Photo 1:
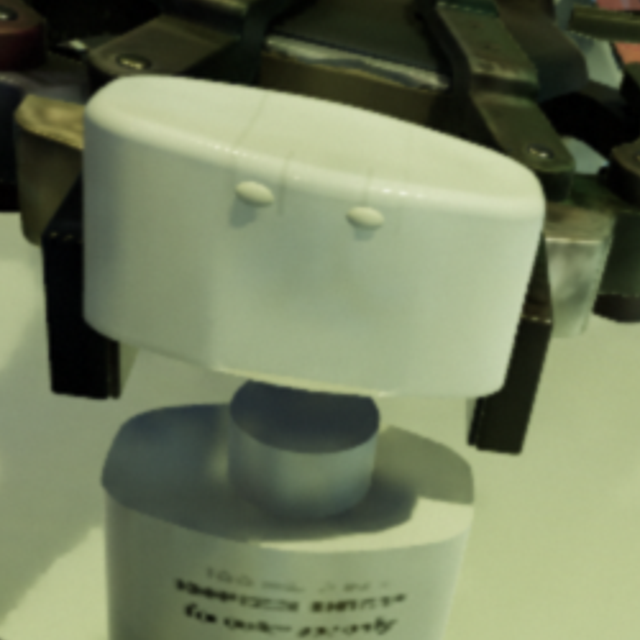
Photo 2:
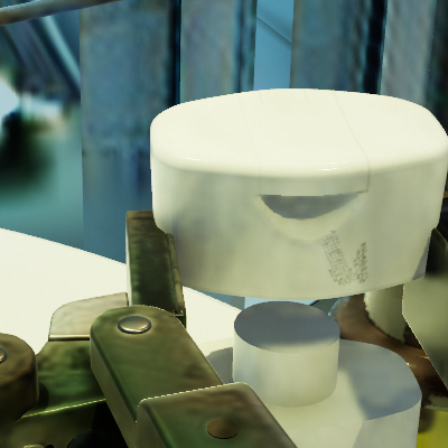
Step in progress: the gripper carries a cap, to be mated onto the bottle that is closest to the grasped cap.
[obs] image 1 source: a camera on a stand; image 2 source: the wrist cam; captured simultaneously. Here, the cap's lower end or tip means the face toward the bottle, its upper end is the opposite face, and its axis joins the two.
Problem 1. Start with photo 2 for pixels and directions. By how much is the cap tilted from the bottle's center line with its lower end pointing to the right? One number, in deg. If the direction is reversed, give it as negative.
-1

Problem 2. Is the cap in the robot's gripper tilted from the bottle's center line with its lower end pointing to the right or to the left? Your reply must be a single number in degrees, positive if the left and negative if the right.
1

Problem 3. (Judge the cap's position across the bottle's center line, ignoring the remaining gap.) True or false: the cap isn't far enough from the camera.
False

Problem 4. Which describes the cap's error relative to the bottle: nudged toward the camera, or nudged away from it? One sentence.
It's nudged away from the camera.

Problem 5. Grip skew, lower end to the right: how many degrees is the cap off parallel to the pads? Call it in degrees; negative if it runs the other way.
1

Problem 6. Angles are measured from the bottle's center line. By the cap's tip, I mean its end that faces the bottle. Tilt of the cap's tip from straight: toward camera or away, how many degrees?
Away, 8°

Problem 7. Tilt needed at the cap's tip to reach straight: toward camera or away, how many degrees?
Toward, 8°
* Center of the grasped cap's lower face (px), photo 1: (309, 332)
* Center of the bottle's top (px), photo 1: (307, 409)
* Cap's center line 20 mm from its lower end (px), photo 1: (330, 165)
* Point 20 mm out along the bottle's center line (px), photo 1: (321, 272)
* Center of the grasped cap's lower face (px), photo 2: (289, 248)
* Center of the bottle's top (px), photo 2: (286, 325)
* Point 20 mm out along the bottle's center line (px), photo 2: (290, 218)
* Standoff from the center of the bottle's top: 13.3 mm
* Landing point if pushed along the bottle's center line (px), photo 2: (286, 317)
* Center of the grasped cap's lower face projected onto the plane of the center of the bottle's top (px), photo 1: (300, 421)

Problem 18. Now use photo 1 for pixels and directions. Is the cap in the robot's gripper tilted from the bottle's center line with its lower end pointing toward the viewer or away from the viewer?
Toward

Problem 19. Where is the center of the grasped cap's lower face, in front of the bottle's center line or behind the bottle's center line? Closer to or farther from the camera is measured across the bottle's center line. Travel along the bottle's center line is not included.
In front
